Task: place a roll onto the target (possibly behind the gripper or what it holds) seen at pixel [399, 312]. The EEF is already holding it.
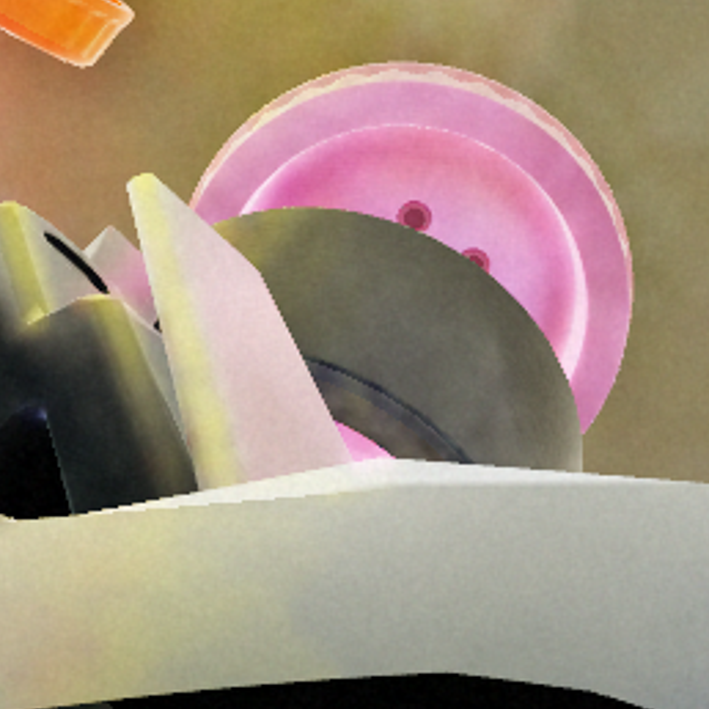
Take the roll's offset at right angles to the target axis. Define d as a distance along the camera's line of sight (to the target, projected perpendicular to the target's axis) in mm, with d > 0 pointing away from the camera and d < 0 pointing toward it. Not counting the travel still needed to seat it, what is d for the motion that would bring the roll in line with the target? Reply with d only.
-3.0
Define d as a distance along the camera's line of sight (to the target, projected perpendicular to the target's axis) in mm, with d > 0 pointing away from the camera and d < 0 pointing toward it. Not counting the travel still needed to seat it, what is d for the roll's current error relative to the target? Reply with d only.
3.0
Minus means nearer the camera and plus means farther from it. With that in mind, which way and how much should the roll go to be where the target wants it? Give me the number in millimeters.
-3.0 mm
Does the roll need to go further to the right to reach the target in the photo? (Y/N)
Y
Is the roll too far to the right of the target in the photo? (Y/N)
N
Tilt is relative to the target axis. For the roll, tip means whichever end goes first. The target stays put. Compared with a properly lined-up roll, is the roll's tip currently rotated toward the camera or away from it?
The tip is rotated 12° toward the camera.
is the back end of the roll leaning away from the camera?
yes
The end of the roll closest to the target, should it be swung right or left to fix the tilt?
It should be swung left.
